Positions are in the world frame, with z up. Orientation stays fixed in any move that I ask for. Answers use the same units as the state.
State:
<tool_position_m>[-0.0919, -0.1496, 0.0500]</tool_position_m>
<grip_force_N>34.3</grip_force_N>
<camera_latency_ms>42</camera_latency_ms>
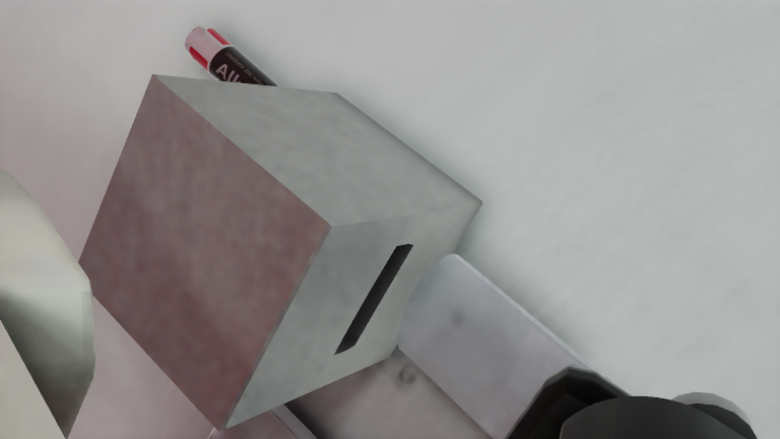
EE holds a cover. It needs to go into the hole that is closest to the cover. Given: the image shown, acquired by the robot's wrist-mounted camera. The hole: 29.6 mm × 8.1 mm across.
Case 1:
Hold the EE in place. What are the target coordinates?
[-0.0919, -0.1496, 0.0500]
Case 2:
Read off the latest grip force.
34.3 N
